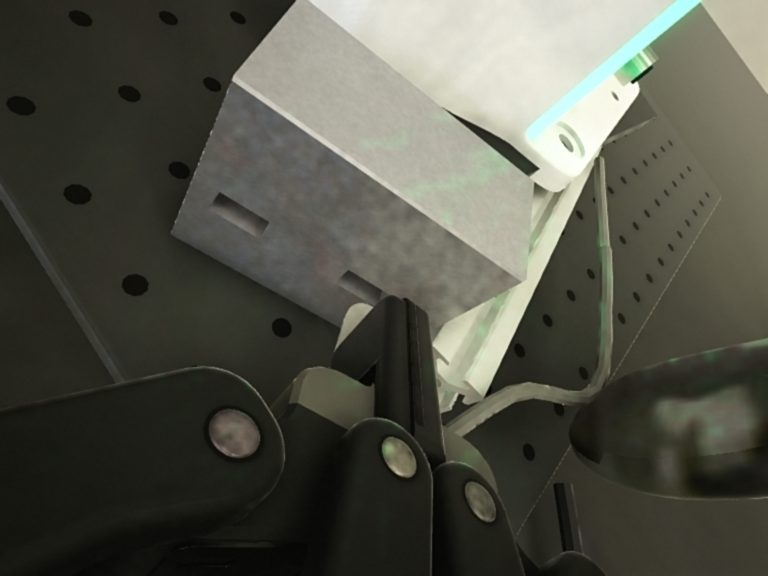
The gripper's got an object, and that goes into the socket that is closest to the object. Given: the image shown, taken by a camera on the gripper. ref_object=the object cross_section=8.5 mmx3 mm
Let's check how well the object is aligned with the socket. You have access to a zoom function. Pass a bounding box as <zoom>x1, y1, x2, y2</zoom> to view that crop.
<zoom>320, 220, 450, 350</zoom>
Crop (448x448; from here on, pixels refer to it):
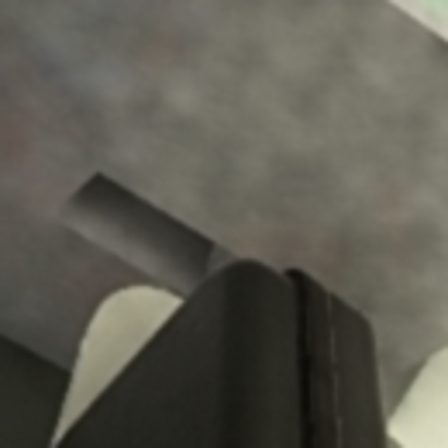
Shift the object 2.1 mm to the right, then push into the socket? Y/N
No. That move goes the wrong way. Swing the object's tail end 2 degrees to the left, pivoting on its leading end. Roll it 15 degrees clockwise, as seen from its tail end. Shift the object 2.1 mm to the left. Then slide it straight in.
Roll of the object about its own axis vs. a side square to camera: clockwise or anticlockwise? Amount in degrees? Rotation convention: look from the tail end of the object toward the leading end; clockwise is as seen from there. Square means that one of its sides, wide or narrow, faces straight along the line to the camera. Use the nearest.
clockwise, 9 degrees
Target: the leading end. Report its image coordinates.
(160, 302)
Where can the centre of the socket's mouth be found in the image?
(149, 239)
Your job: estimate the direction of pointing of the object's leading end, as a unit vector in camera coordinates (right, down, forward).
[0.19, -0.78, 0.60]
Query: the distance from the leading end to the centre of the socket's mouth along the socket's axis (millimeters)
4.7 mm
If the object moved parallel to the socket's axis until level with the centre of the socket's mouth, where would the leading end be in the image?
(177, 249)
